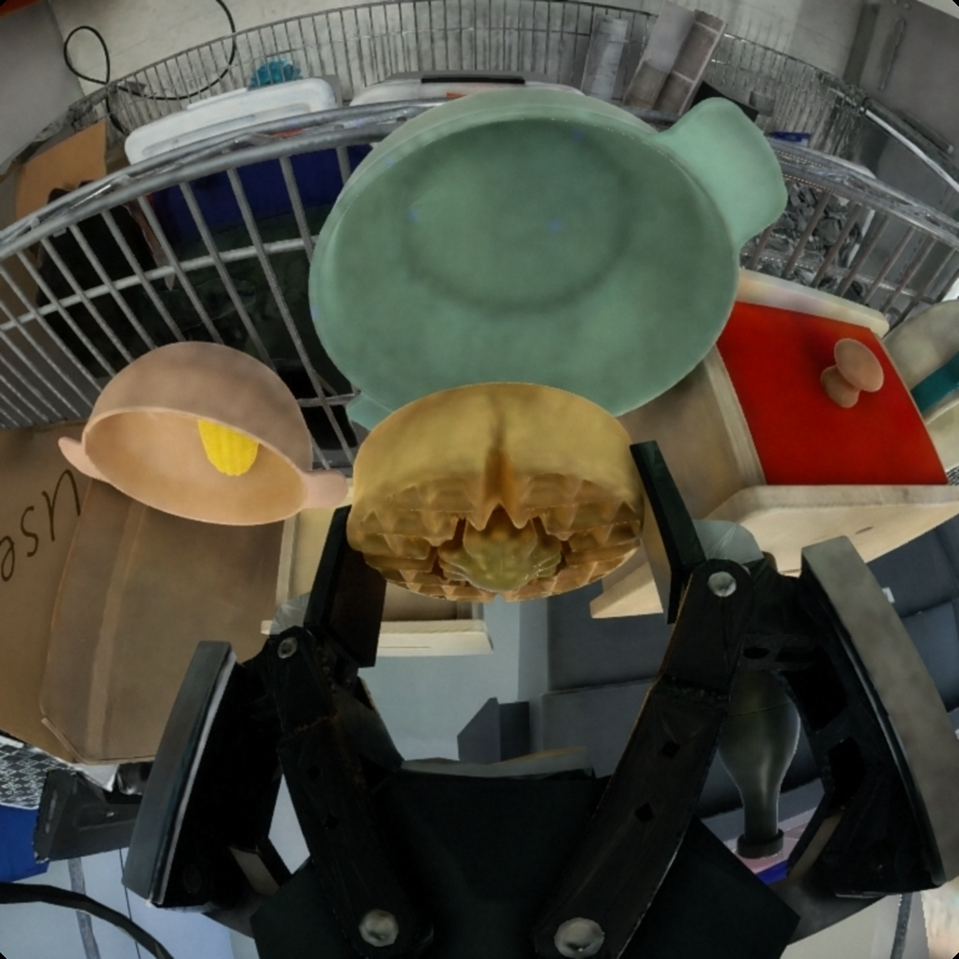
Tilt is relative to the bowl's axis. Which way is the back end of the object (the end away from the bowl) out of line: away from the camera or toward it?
Toward it
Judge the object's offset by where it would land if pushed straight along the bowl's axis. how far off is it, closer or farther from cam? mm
farther, 19.6 mm
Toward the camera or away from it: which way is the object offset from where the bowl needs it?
Away
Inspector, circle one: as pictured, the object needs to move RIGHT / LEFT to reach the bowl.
Right
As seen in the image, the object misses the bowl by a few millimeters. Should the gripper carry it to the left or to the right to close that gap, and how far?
To the right, 13.4 mm
